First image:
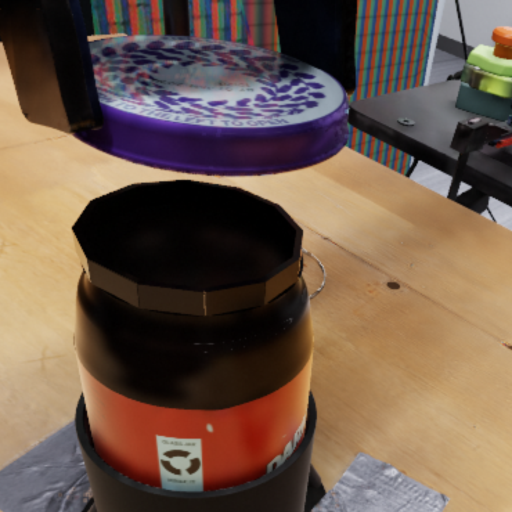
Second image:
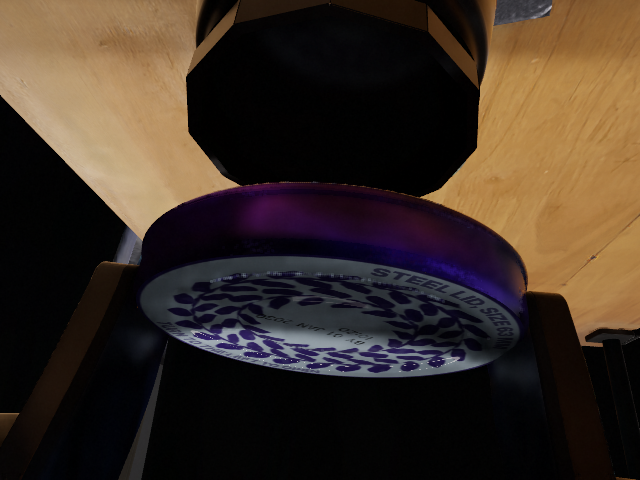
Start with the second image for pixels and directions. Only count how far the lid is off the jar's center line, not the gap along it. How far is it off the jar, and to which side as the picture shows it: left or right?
2.6 mm to the right
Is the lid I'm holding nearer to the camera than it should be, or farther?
It's farther than it should be.
